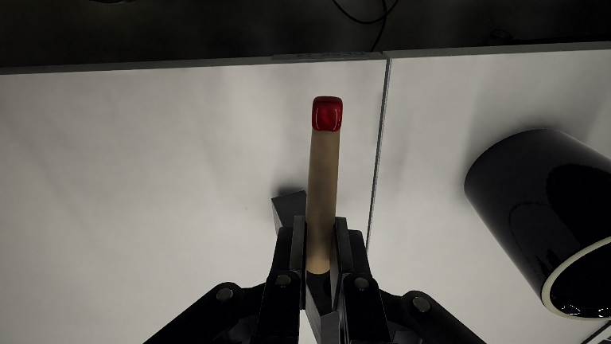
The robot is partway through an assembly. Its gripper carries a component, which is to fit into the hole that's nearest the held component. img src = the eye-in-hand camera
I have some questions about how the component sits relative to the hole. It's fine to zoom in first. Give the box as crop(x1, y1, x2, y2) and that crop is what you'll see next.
crop(230, 144, 430, 344)
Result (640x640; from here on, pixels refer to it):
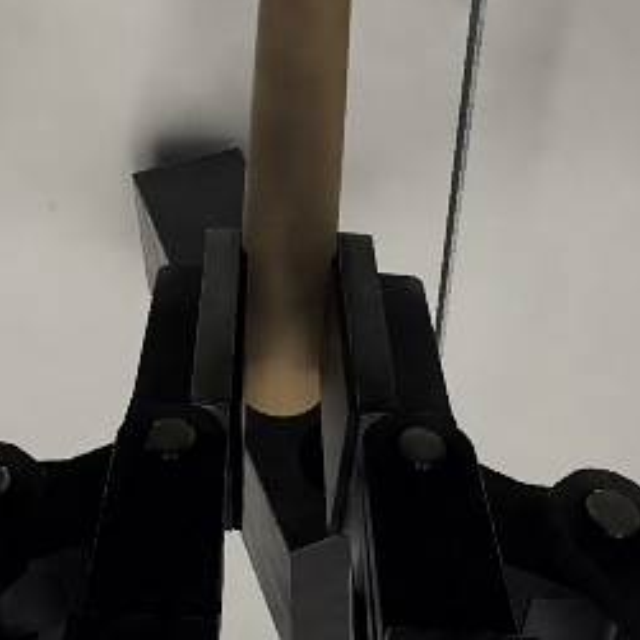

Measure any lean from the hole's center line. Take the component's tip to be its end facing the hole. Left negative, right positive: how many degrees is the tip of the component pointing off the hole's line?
-4°

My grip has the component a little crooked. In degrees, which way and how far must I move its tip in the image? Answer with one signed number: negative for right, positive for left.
-4°

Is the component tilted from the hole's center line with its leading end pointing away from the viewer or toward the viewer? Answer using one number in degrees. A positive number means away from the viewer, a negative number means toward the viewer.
-5

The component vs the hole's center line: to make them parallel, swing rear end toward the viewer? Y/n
Yes

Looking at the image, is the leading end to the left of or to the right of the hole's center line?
Left

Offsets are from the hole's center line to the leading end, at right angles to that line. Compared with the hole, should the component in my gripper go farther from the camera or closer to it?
It should go farther from the camera.

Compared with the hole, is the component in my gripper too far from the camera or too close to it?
It's too close to the camera.
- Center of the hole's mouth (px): [341, 456]
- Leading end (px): [280, 379]
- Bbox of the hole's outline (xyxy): [298, 419, 384, 496]
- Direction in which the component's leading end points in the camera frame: [-0.03, 0.88, 0.48]
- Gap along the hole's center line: 27 mm
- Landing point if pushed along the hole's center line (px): [282, 477]
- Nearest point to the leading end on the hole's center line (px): [344, 358]
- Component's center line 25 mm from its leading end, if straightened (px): [276, 267]
